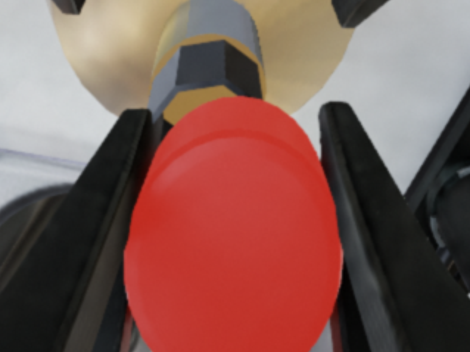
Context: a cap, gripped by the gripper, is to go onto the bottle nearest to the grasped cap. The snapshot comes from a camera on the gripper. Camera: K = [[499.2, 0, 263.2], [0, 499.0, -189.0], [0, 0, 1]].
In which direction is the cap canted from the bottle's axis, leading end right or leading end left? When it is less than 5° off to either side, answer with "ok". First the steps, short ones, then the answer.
Leading end at (235, 190)
20 mm back along its center line: (234, 260)
If it were straight, that would be at (241, 303)
The difference has a component of 6.5 px left
At about 7.12 px/mm, that's 6.5 / 7.12 = 0.9 mm
Its rear end leans asin(0.9 / 20) = 3° that way, so its leading end points right
Answer: ok

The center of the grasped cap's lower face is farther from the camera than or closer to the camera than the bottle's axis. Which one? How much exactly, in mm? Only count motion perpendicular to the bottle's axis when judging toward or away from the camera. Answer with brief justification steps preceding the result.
Leading end at (235, 190), bottle at (207, 140)
Gap along the axis ≈ 12.9 mm
Pushed straight on, it lands at (233, 140)
Its miss has a component of 2.1 px farther from the camera
Scale that way ≈ 4.72 px/mm
Offset = 2.1 / 4.72 = 0.4 mm
Answer: 0.4 mm farther

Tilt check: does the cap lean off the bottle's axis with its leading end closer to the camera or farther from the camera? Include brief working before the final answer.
Leading end at (235, 190)
20 mm back along its center line: (234, 260)
If it were straight, that would be at (241, 303)
The difference has a component of 37.7 px closer to the camera
At about 6.79 px/mm, that's 37.7 / 6.79 = 5.6 mm
Its rear end leans asin(5.6 / 20) = 16° that way, so its leading end points farther from the camera
Answer: Farther
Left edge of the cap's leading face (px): (147, 195)
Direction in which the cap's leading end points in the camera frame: [-0.04, 0.24, 0.97]
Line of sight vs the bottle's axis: 36°
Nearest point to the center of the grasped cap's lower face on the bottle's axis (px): (205, 190)
